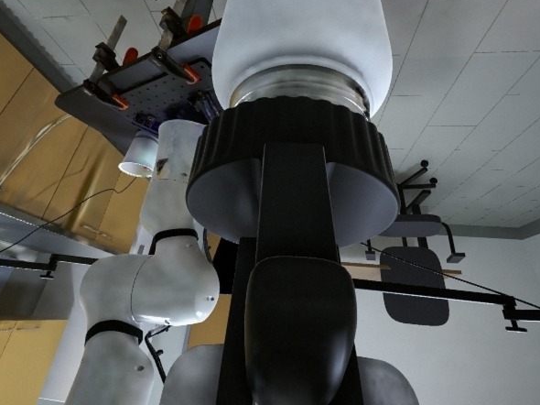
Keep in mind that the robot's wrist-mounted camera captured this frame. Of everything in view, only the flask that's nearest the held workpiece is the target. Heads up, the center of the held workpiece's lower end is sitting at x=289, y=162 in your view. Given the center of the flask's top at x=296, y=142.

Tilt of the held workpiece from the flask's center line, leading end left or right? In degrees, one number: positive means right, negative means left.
-1
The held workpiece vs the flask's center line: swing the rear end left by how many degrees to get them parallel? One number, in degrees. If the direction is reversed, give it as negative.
1
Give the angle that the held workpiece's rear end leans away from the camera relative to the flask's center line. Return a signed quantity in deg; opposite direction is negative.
-8
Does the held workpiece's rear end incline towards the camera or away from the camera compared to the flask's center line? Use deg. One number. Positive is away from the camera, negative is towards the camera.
-8
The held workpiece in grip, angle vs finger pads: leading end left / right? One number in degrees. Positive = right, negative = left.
1
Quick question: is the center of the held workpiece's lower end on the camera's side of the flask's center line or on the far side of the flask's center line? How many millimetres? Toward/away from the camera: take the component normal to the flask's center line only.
13.4 mm to the camera's side
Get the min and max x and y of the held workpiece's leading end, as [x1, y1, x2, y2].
[198, 93, 386, 206]
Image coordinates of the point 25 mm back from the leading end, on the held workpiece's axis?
x=286, y=226
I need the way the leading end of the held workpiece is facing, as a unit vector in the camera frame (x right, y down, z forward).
[0.09, -0.76, 0.64]
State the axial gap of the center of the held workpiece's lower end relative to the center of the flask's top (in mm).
17.3
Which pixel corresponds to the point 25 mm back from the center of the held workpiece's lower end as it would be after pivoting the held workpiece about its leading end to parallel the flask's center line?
x=286, y=229
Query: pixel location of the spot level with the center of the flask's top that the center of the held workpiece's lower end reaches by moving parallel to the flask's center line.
x=290, y=125
